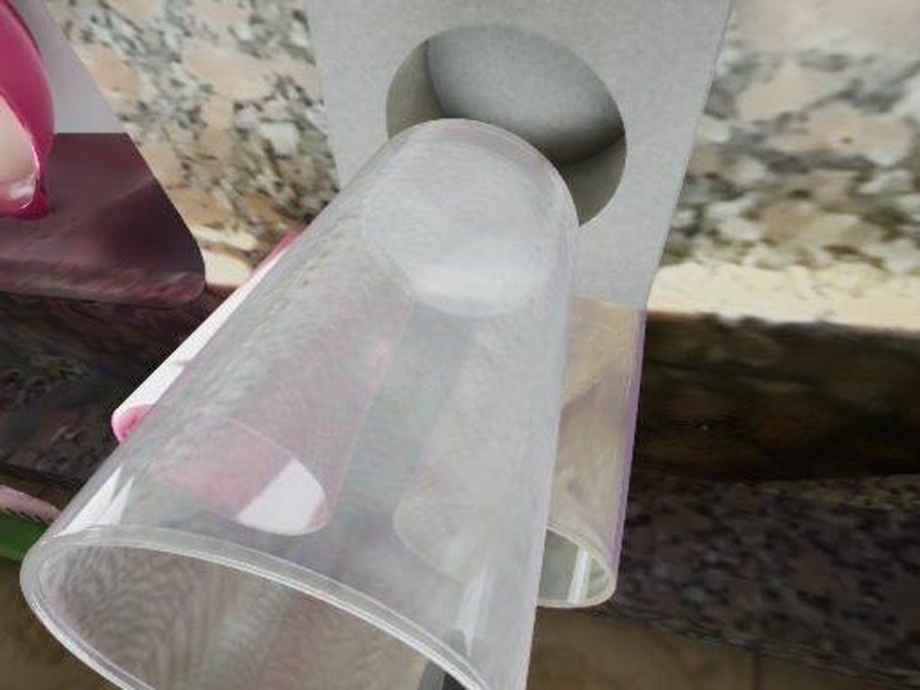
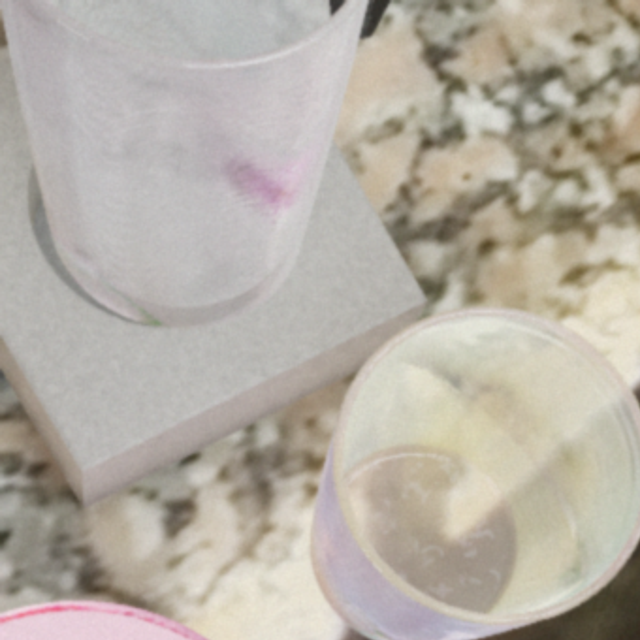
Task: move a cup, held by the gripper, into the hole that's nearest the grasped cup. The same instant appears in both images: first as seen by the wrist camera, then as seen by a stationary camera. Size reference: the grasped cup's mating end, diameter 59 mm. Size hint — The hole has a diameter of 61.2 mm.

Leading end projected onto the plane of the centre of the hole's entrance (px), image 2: (174, 248)

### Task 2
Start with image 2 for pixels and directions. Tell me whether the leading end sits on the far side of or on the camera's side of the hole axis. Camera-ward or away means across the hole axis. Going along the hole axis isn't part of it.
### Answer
Camera's side

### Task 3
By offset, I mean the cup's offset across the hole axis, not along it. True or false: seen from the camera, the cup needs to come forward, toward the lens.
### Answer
False
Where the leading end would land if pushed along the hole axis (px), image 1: (487, 178)

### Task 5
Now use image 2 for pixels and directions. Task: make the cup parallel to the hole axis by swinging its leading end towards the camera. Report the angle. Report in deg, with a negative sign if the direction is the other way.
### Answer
-10

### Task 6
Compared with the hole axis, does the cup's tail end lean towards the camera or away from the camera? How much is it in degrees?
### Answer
Away, 10°
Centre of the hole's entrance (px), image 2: (164, 203)
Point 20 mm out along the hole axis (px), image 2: (167, 173)
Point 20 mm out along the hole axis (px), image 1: (477, 196)

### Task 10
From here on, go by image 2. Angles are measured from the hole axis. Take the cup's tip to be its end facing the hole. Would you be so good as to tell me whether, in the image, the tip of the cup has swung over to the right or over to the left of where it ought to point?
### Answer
It has swung 2° over to the right.

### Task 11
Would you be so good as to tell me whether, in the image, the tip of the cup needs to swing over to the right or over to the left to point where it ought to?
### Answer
It needs to swing 2° over to the left.
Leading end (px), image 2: (177, 224)
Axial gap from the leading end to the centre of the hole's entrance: 17.8 mm
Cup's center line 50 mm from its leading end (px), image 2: (181, 103)
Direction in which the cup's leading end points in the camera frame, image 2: [-0.29, 0.33, 0.90]
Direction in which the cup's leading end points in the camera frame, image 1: [0.24, -0.66, 0.71]
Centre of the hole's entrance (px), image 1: (501, 145)
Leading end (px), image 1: (467, 222)
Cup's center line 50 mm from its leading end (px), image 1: (407, 359)

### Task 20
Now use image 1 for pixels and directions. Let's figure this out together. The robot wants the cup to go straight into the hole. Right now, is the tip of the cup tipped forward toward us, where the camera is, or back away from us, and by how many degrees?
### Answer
Back away from us, 10 degrees.
